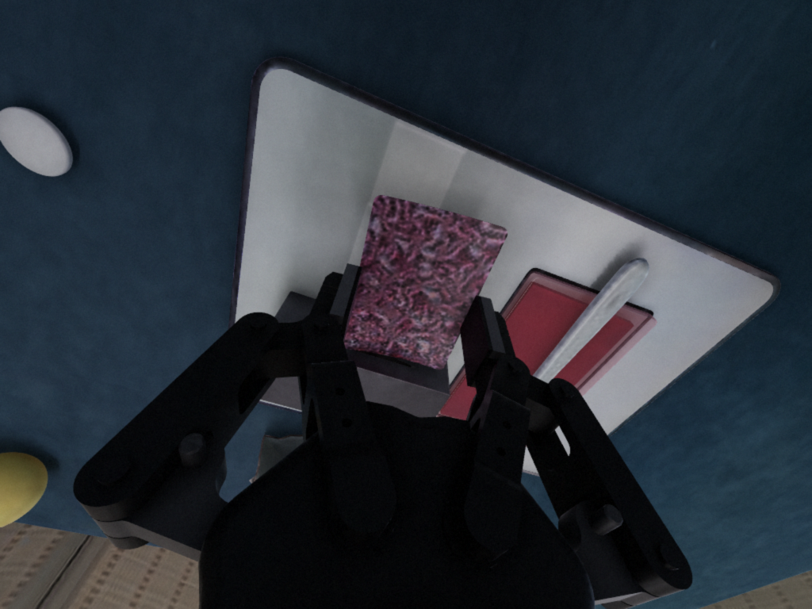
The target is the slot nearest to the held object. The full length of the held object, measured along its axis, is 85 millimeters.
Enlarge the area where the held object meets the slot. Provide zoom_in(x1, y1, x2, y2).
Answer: zoom_in(250, 180, 510, 440)
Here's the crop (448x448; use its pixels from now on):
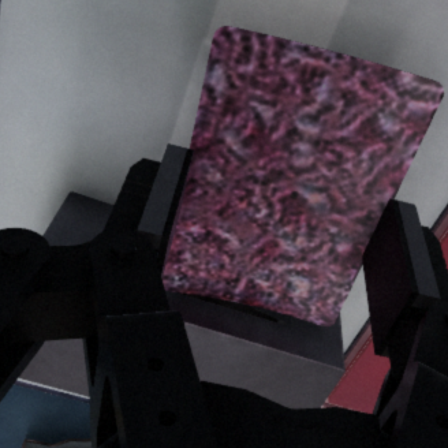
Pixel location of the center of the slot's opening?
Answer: (193, 292)
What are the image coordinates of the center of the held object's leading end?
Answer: (247, 307)
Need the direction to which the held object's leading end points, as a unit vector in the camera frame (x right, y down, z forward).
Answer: [-0.26, 0.77, 0.58]
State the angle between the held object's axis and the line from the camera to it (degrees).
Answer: 45°
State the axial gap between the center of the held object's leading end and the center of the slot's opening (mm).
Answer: 3 mm
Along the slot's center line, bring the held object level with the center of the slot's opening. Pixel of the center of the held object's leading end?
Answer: (243, 314)
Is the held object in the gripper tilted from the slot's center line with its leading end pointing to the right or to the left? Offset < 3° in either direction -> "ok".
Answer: Right
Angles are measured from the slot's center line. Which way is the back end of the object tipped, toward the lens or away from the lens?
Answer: Toward the lens
